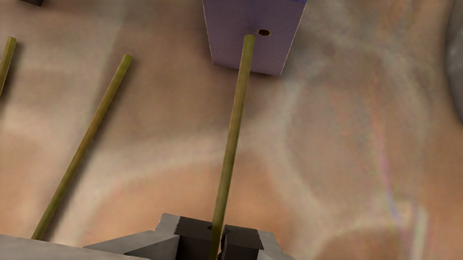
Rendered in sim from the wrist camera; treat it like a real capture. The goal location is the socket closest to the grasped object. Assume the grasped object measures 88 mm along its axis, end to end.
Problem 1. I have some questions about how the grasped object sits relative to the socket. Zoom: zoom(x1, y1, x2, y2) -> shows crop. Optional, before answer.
zoom(210, 10, 320, 120)
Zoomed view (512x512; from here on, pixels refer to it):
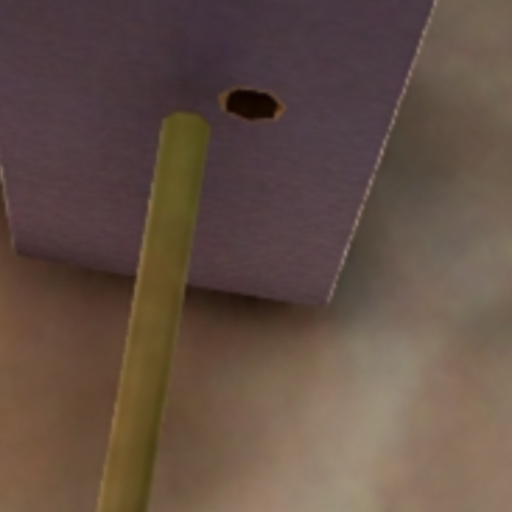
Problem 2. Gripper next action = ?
Swing the grasped object's back end 5 degrees to the far side, pivoting on its leading end. Shift the grasped object 4.8 mm right and 0.5 mm to the far side. Then guide it straight in.
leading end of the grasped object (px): [186, 124]
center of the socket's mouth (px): [251, 104]
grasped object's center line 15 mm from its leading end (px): [156, 294]
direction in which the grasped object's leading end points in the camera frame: [0.17, -0.94, 0.29]
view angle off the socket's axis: 61 degrees
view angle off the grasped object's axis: 57 degrees
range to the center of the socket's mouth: 12.8 cm
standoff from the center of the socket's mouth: 2.9 mm
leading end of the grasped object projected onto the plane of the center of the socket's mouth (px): [193, 91]
